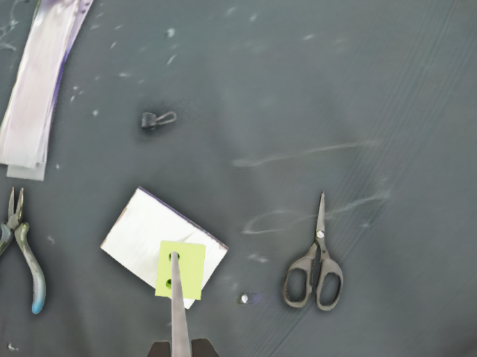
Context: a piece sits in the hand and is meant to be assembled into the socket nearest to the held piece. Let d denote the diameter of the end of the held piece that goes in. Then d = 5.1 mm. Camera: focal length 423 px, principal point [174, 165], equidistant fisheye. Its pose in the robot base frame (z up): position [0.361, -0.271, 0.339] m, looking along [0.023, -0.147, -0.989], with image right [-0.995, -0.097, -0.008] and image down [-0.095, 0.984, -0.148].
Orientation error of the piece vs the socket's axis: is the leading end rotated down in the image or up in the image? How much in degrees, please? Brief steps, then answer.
Leading end at [174, 254]
50 mm back along its center line: [174, 265]
If it were straight, that would be at [173, 259]
The difference has a component of 6.2 px down in the image
At about 1.57 px/mm, that's 6.2 / 1.57 = 3.9 mm
Its back end leans asin(3.9 / 50) = 4° that way, so its leading end points up in the image
=> up, 4°

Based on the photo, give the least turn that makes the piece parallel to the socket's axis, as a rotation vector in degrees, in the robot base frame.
[4, 1, 0]

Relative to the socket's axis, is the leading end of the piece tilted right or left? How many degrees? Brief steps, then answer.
Leading end at [174, 254]
50 mm back along its center line: [174, 265]
If it were straight, that would be at [173, 259]
The difference has a component of 1.4 px right
At about 1.59 px/mm, that's 1.4 / 1.59 = 0.9 mm
Its back end leans asin(0.9 / 50) = 1° that way, so its leading end points left
=> left, 1°

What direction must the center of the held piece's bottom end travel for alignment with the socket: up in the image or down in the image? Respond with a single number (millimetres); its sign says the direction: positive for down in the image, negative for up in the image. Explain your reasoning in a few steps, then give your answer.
Leading end at [174, 254], socket at [174, 257]
Gap along the axis ≈ 26.2 mm
Pushed straight in, it lands at [174, 252]
Its miss has a component of 4.8 px up in the image
Scale that way ≈ 1.23 px/mm
Offset = 4.8 / 1.23 = 3.9 mm
=> 3.9

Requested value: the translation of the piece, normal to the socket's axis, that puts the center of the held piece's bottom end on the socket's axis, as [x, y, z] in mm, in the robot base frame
[-0.2, 3.9, 0.0]

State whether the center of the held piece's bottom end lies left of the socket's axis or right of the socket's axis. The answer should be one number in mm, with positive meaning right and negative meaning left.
0.2

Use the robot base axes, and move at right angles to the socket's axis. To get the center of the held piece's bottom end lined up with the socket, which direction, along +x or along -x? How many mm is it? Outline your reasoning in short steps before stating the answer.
Move right ≈ -0.2 mm, along [-1.00, -0.10, 0.00]
Move down in the image ≈ 3.9 mm, along [-0.10, 1.00, 0.00]
x: -0.2 × -1.0 + 3.9 × -0.1 = -0.2 mm
=> -x, 0.2 mm

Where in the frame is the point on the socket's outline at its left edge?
[168, 257]

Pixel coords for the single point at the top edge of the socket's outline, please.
[174, 251]

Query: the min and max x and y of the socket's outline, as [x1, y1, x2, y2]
[168, 251, 179, 263]

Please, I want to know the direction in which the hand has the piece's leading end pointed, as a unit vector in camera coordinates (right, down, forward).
[-0.01, 0.07, 1.00]

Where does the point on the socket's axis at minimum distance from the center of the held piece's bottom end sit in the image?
[173, 259]
